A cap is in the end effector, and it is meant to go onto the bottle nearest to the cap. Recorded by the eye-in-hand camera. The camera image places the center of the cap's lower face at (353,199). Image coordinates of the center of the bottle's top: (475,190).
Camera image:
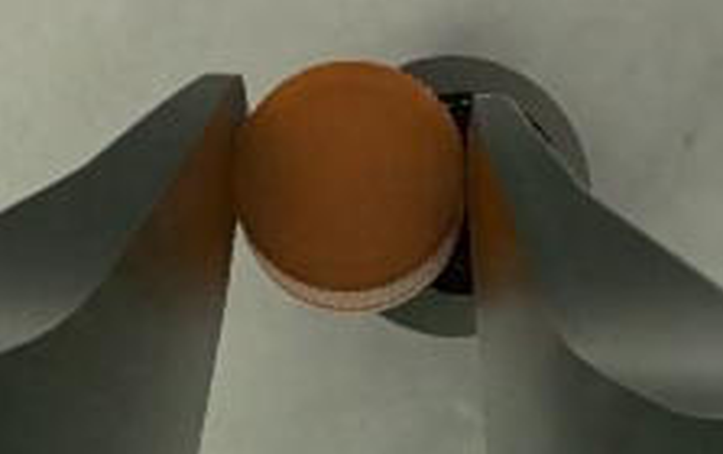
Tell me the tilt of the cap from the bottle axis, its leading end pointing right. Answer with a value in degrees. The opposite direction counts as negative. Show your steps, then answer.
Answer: Leading end at (353,199)
10 mm back along its center line: (350,182)
If it were straight, that would be at (352,199)
The difference has a component of 2.6 px left
At about 8.11 px/mm, that's 2.6 / 8.11 = 0.3 mm
Its rear end leans asin(0.3 / 10) = 2° that way, so its leading end points right
So: 2
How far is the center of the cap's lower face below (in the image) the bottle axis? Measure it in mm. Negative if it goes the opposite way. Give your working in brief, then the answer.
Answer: Leading end at (353,199), bottle at (475,190)
Gap along the axis ≈ 3.0 mm
Pushed straight on, it lands at (353,199)
Its miss has a component of 9.0 px down in the image
Scale that way ≈ 7.62 px/mm
Offset = 9.0 / 7.62 = 1.2 mm
So: 1.2
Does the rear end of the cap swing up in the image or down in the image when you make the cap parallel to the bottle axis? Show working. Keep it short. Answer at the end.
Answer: Leading end at (353,199)
10 mm back along its center line: (350,182)
If it were straight, that would be at (352,199)
The difference has a component of 17.3 px up in the image
At about 8.27 px/mm, that's 17.3 / 8.27 = 2.1 mm
Its rear end leans asin(2.1 / 10) = 12° that way, so its leading end points down in the image
So: down
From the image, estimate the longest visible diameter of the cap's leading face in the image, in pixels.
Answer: 224
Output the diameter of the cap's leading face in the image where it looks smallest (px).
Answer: 219
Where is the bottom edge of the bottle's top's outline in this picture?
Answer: (476,283)
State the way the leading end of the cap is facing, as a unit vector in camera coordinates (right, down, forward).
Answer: [-0.01, 0.41, 0.91]
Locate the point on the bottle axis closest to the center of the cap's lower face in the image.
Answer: (477,190)
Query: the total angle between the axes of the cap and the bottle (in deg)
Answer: 12
